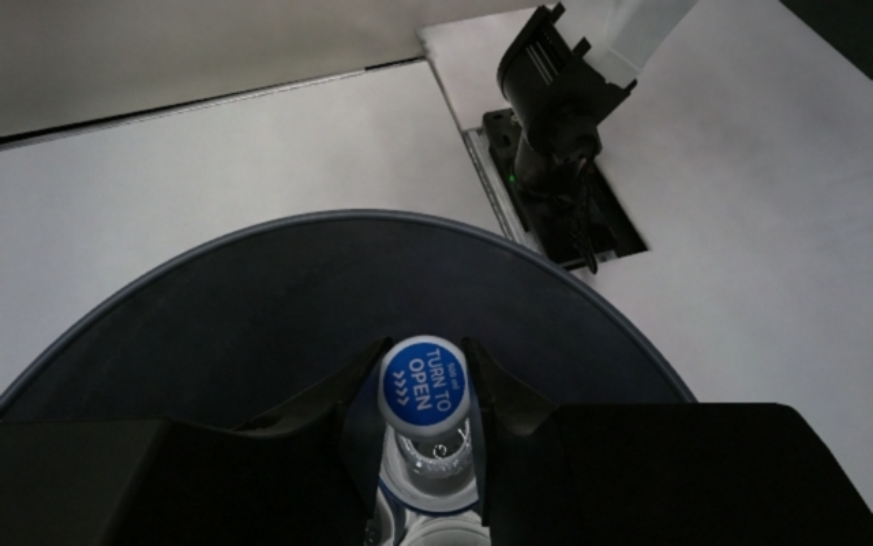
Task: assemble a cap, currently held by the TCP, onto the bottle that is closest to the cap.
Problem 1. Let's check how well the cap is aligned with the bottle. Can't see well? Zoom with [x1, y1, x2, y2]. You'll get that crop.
[330, 290, 570, 530]
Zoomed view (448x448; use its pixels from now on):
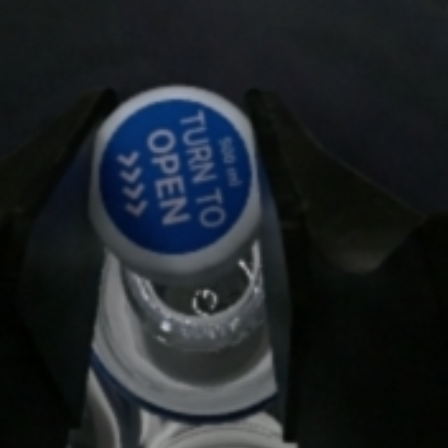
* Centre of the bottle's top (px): (198, 249)
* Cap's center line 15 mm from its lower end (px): (175, 175)
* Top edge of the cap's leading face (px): (182, 108)
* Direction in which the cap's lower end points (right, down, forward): [0.04, 0.46, 0.89]
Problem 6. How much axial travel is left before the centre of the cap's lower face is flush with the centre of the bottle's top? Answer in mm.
Unclear from nearly end-on: probably 0 to 10 mm. A look from the side would settle it.
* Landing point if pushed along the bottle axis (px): (181, 195)
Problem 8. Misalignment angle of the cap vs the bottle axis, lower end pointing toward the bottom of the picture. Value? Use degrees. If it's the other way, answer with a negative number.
+1
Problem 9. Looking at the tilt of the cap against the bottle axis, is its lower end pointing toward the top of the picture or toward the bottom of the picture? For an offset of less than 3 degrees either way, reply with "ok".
ok
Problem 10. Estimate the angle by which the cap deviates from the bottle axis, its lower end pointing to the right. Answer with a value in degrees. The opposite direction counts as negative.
+1
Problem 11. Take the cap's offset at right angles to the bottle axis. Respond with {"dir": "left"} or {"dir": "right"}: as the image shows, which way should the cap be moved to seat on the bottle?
{"dir": "right"}
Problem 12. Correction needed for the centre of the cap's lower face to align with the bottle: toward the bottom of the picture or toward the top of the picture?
Down
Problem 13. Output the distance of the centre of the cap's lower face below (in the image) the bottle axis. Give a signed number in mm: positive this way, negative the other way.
-9.3
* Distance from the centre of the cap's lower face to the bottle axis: 9.8 mm
